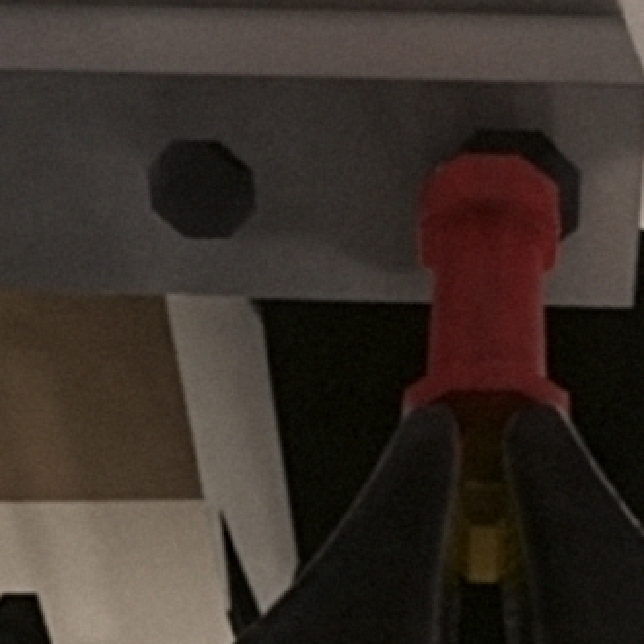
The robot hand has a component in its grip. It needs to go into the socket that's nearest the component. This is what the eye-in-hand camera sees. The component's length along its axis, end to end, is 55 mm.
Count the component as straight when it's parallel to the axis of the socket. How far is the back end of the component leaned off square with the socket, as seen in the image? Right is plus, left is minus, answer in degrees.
2.2°
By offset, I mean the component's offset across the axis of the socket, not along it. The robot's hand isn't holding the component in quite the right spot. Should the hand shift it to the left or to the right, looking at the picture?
It should shift it to the right.
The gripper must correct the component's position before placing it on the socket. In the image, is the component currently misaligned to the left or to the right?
To the left
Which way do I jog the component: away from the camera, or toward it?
away
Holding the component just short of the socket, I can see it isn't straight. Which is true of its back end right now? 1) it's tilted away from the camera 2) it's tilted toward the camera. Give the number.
1
